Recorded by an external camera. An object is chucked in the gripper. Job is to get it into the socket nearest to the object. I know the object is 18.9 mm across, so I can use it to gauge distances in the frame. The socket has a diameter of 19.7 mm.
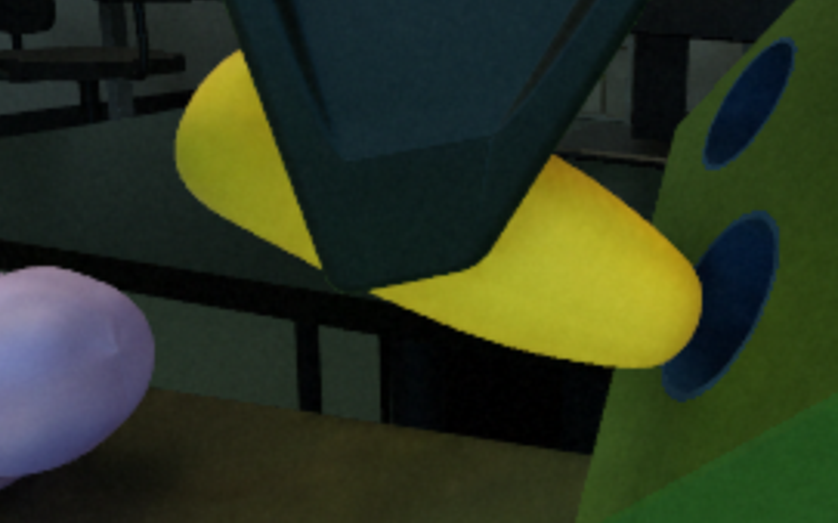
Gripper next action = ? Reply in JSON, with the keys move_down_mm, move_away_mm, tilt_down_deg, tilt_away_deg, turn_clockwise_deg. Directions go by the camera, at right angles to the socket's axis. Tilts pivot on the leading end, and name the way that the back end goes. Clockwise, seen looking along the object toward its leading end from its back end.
{"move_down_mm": -3.5, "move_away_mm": 0.8, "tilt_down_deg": -2, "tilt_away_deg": -7, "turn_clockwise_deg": 0}
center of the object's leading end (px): [692, 326]
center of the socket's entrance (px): [716, 301]
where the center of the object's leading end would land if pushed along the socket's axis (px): [704, 333]
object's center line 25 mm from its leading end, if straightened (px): [471, 213]
